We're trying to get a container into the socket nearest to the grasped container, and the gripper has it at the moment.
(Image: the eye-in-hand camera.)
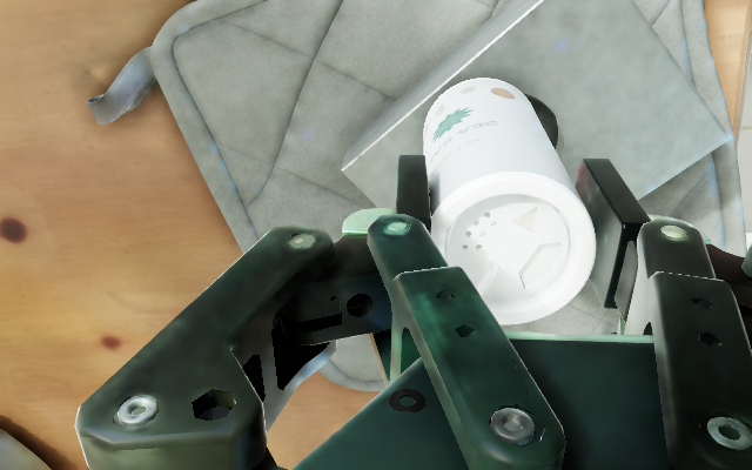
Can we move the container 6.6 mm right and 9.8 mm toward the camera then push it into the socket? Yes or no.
No. That move goes the wrong way. Move the container 6.6 mm right and 9.8 mm away from the camera. Then push it straight in.
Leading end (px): (480, 133)
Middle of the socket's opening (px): (502, 150)
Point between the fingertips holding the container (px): (497, 192)
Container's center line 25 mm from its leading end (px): (485, 158)
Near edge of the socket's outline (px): (490, 92)
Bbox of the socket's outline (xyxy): [441, 90, 563, 204]
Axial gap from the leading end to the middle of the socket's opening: 3.5 mm
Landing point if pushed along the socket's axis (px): (479, 130)
